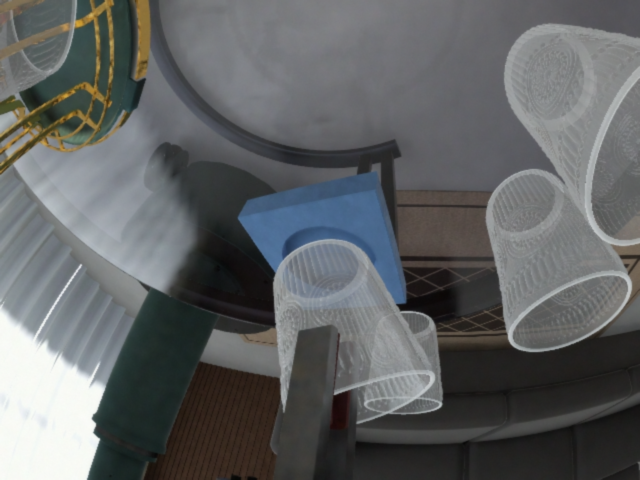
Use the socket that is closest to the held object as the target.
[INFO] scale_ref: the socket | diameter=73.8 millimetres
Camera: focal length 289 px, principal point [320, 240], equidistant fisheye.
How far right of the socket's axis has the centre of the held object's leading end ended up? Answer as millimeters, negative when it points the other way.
-3.3
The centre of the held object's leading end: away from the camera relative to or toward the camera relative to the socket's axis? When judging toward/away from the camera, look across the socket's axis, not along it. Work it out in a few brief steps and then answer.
Leading end at [321, 273], socket at [328, 262]
Gap along the axis ≈ 20.5 mm
Pushed straight in, it lands at [326, 251]
Its miss has a component of 9.4 px toward the camera
Scale that way ≈ 0.86 px/mm
Offset = 9.4 / 0.86 = 10.9 mm
=> toward
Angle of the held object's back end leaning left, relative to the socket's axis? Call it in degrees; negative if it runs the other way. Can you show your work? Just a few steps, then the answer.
Leading end at [321, 273]
50 mm back along its center line: [340, 333]
If it were straight, that would be at [307, 337]
The difference has a component of 31.2 px right
At about 1.69 px/mm, that's 31.2 / 1.69 = 18.5 mm
Its back end leans asin(18.5 / 50) = 22° that way, so its leading end points left
=> -22
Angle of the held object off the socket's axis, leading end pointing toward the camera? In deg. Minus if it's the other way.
-8
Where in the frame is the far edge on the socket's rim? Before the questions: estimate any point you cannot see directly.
[322, 288]
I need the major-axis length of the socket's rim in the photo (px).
95
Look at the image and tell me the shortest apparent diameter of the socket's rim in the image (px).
62
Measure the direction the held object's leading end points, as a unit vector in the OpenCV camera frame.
[-0.22, -0.63, 0.74]
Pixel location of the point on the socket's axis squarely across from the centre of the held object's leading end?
[324, 283]
